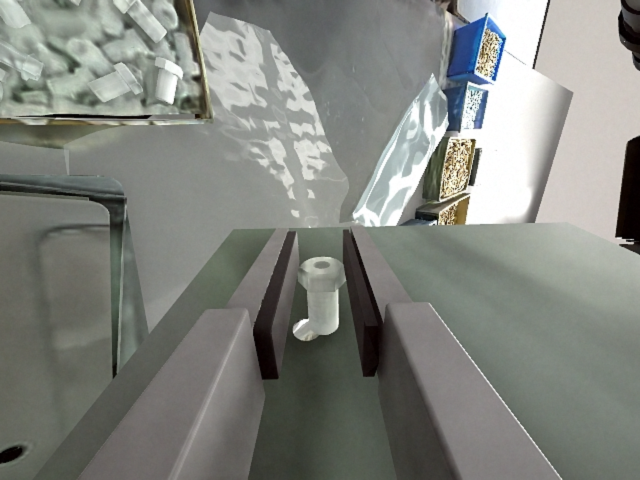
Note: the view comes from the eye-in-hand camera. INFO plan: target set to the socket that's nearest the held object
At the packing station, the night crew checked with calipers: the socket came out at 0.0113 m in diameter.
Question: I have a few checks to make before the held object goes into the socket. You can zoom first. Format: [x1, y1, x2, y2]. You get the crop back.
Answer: [250, 230, 390, 370]
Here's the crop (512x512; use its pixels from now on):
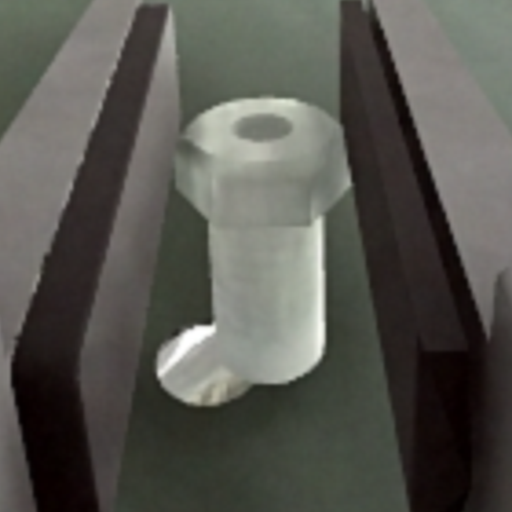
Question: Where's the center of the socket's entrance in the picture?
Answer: (209, 360)
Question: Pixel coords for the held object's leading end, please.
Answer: (269, 349)
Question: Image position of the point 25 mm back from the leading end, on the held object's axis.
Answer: (262, 127)
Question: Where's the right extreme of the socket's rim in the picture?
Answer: (263, 355)
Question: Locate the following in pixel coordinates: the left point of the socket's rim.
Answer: (155, 364)
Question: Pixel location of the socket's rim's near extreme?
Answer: (210, 405)
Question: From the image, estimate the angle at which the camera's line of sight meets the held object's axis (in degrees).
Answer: 50°
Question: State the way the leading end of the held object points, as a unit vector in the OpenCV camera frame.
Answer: [0.03, 0.94, 0.33]
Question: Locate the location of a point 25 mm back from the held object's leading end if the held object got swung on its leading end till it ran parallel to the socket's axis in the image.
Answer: (262, 149)
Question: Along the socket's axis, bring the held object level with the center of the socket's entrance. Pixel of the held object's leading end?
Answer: (270, 375)
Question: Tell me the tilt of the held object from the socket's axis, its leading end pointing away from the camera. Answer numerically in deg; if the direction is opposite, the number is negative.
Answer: -9
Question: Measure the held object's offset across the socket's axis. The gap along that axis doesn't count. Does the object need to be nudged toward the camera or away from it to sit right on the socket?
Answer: Away from it
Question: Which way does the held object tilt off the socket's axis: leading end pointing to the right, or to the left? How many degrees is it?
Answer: 0°
